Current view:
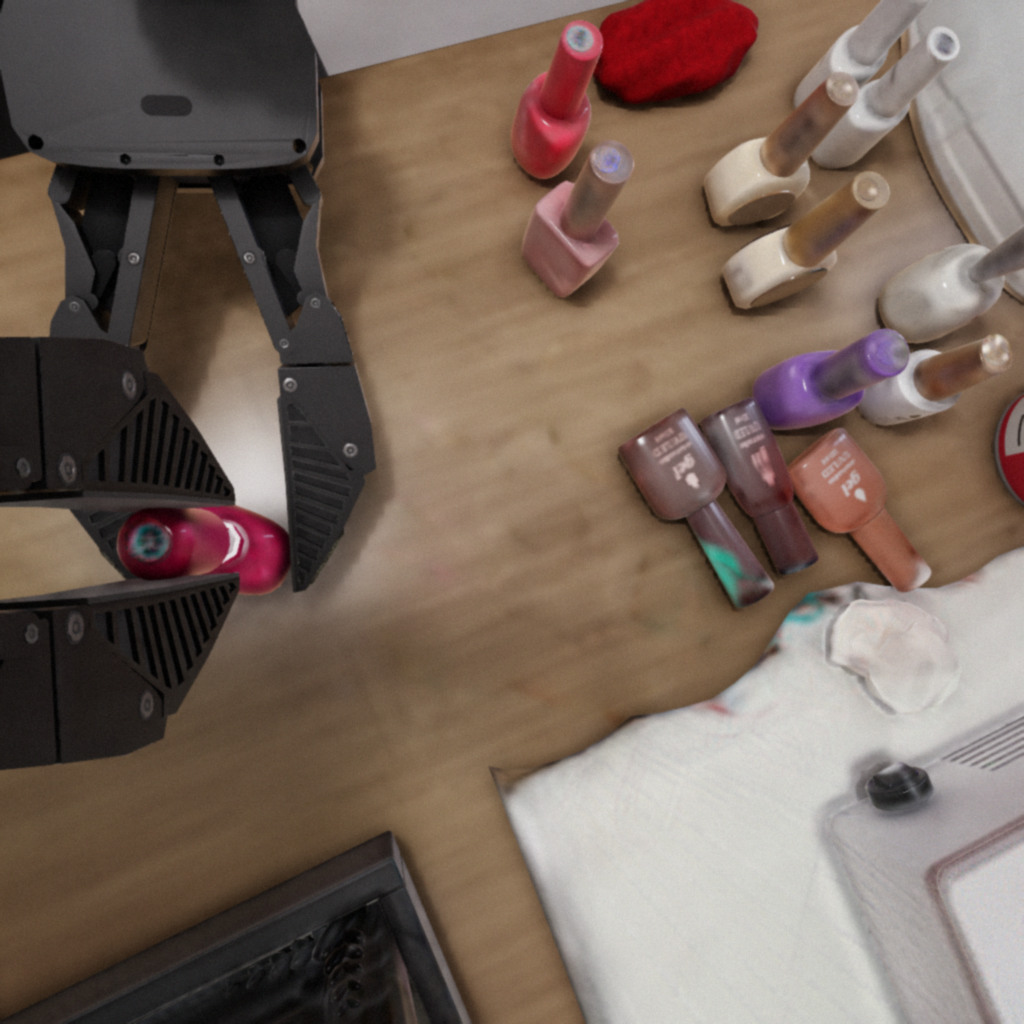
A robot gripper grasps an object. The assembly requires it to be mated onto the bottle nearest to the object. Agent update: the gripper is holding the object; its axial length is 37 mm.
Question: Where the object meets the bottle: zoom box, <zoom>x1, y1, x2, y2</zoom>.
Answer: <zoom>140, 490, 280, 630</zoom>
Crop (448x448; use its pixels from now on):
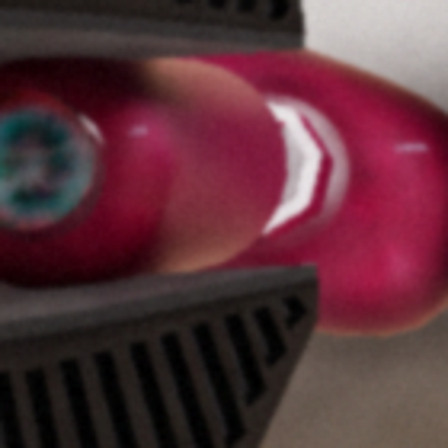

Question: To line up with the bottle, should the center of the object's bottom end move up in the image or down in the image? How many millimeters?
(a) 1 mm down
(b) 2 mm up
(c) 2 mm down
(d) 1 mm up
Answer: b

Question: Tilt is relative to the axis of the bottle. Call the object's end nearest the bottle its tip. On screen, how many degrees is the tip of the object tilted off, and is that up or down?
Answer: 5°, up

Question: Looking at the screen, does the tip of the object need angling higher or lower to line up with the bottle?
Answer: Lower

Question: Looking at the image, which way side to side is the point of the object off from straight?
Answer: Right

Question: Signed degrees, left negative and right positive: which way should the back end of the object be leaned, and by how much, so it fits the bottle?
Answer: +5°

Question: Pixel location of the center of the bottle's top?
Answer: x=249, y=165

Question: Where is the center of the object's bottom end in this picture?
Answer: x=181, y=165

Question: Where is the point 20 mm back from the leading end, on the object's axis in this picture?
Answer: x=106, y=169

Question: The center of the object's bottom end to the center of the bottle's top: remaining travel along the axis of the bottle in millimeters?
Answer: Unclear when looking along the axis: roughly 9 to 37 mm. A side view would help.

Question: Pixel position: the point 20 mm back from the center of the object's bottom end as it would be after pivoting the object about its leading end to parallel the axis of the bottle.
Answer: x=129, y=147

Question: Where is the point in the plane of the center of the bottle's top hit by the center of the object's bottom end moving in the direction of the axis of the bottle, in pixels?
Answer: x=251, y=188
